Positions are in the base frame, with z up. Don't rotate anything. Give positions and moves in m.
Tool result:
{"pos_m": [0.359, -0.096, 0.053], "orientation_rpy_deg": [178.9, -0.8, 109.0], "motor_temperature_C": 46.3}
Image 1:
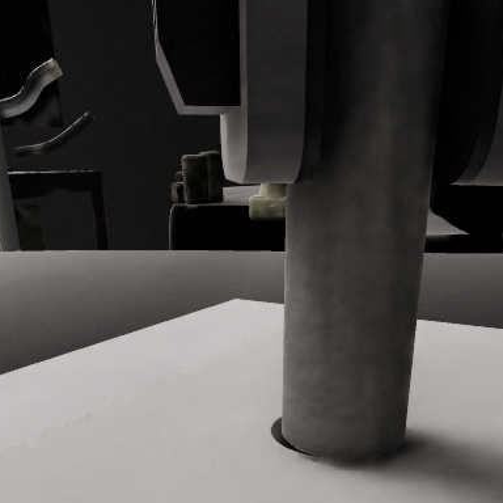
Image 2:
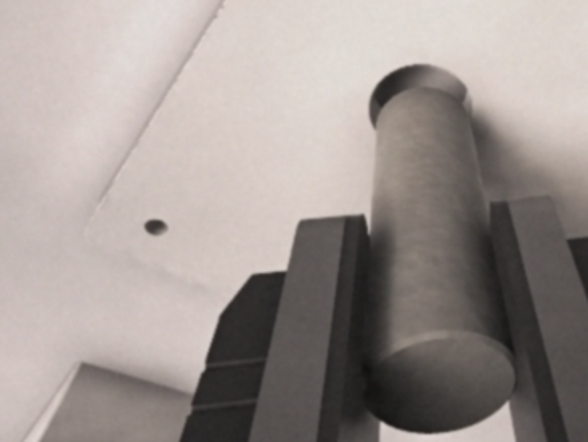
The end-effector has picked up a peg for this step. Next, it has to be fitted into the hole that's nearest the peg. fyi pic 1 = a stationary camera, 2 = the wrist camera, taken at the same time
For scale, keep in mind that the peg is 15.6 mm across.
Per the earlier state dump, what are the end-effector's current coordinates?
[0.359, -0.096, 0.053]
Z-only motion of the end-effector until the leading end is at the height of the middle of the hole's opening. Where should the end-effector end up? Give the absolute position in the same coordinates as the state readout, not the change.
[0.359, -0.096, 0.053]
